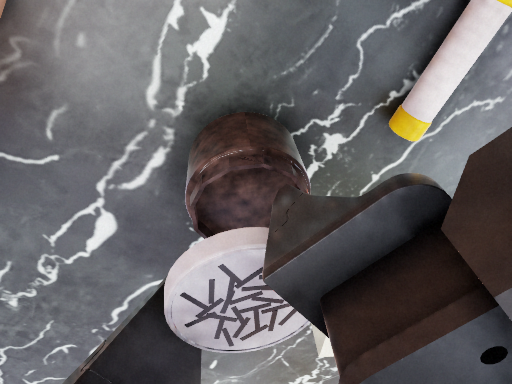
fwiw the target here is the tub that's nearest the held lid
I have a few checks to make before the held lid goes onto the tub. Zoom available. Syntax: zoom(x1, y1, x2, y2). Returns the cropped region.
zoom(110, 124, 370, 384)
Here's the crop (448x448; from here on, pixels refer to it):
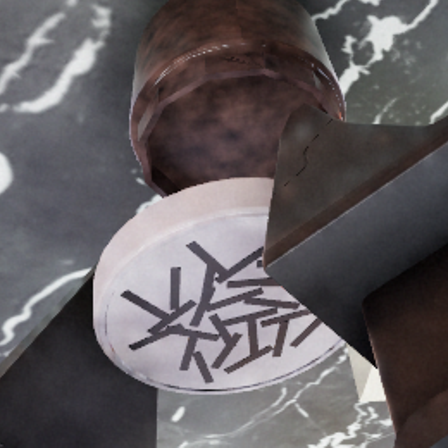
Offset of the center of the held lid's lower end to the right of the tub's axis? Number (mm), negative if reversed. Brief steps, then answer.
Leading end at (231, 277), tub at (242, 153)
Gap along the axis ≈ 27.3 mm
Pushed straight on, it lands at (220, 170)
Its miss has a component of 23.8 px to the left
Scale that way ≈ 4.89 px/mm
Offset = 23.8 / 4.89 = 4.9 mm
Answer: -4.9
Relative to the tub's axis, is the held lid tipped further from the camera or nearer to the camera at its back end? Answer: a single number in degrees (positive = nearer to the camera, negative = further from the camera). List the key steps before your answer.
If it were straight, the held lid would be seen about 52° from end-on
It's seen about 50° from end-on
Its back end leans 52 - 50 = 2° nearer to the camera, so its leading end points further from the camera
Answer: 2
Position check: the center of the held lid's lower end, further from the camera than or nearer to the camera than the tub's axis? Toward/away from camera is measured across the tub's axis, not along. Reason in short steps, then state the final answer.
Leading end at (231, 277), tub at (242, 153)
Gap along the axis ≈ 27.3 mm
Pushed straight on, it lands at (220, 170)
Its miss has a component of 14.7 px further from the camera
Scale that way ≈ 3.57 px/mm
Offset = 14.7 / 3.57 = 4.1 mm
Answer: Further
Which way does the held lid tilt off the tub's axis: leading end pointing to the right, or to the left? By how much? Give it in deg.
4° left
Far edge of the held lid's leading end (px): (242, 355)
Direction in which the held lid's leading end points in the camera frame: [-0.16, -0.60, 0.78]
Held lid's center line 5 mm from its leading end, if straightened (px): (233, 300)
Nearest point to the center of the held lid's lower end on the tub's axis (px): (257, 258)
